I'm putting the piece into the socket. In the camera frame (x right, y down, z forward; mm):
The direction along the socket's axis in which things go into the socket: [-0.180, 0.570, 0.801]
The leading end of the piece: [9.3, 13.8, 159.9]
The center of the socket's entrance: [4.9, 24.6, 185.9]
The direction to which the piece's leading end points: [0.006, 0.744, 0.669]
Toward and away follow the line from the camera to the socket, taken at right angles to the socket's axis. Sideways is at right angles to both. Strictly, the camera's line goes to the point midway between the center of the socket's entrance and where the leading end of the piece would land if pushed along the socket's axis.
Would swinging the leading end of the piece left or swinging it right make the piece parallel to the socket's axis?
left

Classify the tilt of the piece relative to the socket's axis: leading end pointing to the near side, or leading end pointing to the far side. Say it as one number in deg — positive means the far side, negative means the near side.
-8

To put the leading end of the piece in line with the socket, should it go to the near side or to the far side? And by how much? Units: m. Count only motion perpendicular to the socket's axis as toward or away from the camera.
0.0061 m to the far side
